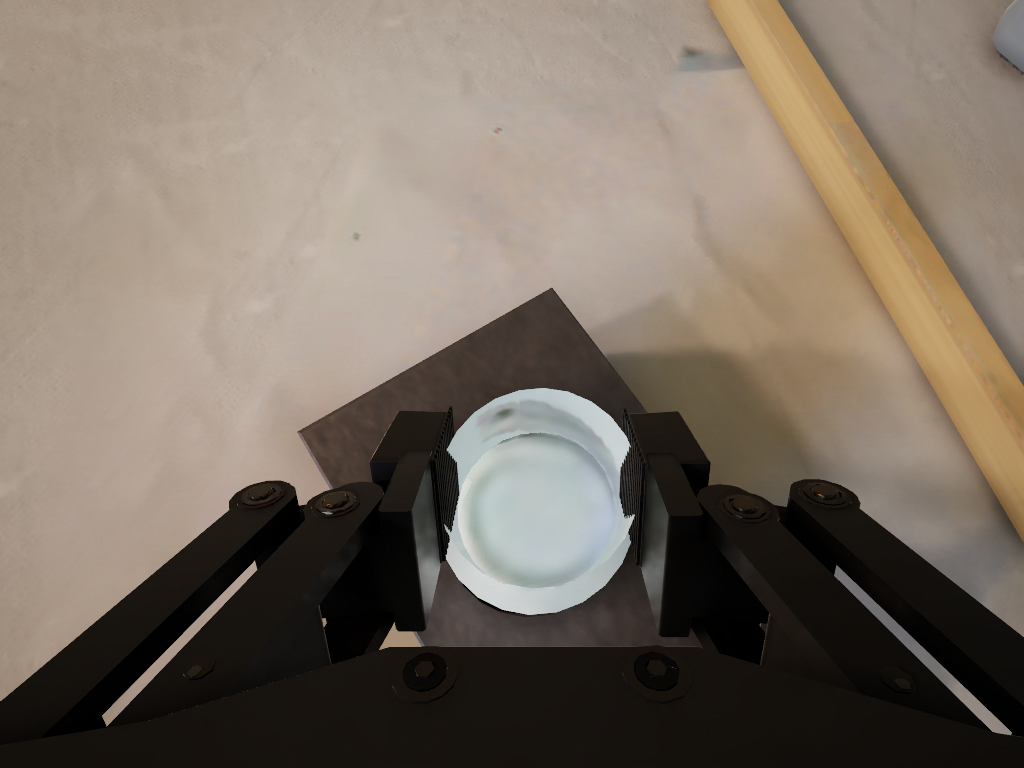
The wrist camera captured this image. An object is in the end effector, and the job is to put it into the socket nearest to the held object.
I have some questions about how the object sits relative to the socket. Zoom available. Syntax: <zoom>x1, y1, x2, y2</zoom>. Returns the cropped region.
<zoom>280, 350, 660, 730</zoom>
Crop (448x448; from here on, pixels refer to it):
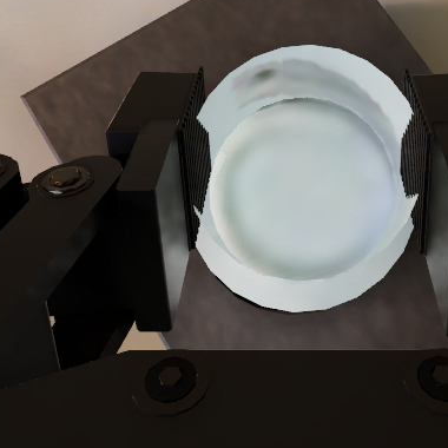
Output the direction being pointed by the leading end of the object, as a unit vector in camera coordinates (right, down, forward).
[0.04, 0.34, 0.94]
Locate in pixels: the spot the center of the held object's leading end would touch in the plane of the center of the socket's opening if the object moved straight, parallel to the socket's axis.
(298,204)
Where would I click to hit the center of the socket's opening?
(296,204)
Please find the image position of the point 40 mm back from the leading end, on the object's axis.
(300,167)
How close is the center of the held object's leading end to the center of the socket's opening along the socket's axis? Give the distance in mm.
Hard to tell when looking along the axis: about 0 to 11 mm. A look from the side would settle it.
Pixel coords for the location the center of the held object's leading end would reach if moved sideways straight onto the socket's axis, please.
(298,202)
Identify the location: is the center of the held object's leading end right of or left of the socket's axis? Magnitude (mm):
Right, 0.3 mm
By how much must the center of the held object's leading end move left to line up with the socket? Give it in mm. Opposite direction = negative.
+0.3
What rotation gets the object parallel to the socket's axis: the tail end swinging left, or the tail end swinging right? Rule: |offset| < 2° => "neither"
Right
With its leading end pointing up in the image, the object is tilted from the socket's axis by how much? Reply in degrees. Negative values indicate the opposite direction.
0
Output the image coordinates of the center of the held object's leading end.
(300,202)
